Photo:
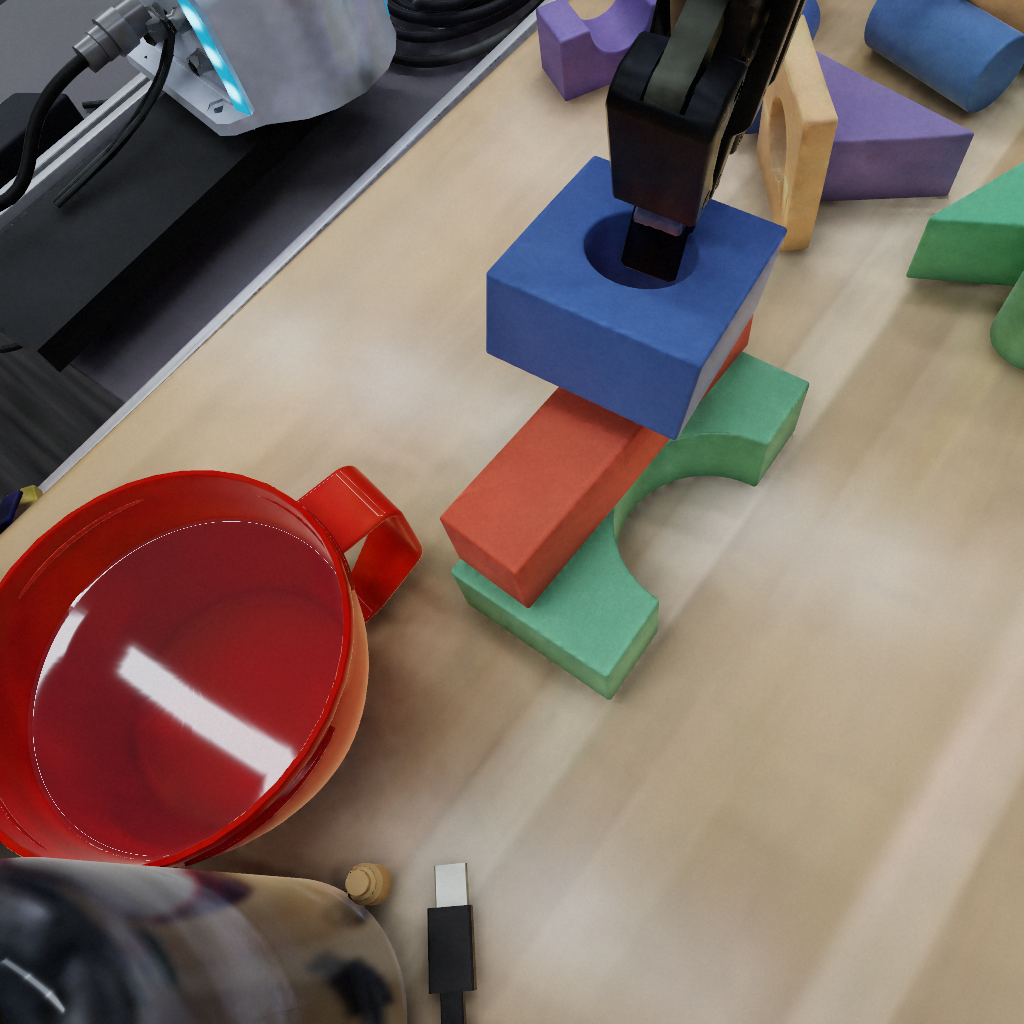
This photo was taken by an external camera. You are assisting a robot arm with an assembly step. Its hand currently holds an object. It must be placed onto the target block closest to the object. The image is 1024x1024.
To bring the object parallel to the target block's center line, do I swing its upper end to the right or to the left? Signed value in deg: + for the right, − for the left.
-10
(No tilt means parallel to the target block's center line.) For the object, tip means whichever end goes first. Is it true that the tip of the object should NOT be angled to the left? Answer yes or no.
yes
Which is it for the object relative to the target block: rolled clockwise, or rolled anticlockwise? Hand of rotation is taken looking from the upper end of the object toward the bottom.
Anticlockwise
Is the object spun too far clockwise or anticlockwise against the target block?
anticlockwise
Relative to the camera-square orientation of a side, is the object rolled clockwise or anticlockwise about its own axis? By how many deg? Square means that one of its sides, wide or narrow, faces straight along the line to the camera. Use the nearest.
17° clockwise
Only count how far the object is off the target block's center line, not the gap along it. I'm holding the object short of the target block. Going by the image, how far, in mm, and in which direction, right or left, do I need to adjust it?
7.3 mm, left
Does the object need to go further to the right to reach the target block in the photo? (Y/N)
N
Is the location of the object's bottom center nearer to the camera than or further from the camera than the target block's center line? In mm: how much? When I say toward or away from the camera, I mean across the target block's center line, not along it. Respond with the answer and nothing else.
20.5 mm further
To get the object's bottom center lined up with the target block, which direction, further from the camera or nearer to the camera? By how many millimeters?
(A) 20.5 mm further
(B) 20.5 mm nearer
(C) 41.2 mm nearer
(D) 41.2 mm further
B
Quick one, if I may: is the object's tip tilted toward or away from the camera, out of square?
Toward
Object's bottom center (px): x=624, y=330
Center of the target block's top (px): x=607, y=395
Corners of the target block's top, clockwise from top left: x=681, y=245, x=762, y=284, x=518, y=574, x=437, y=516
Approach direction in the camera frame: [0.14, 0.44, 0.89]
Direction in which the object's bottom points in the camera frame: [-0.04, 0.53, 0.85]
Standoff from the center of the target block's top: 11.4 mm
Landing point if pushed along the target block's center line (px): x=625, y=349
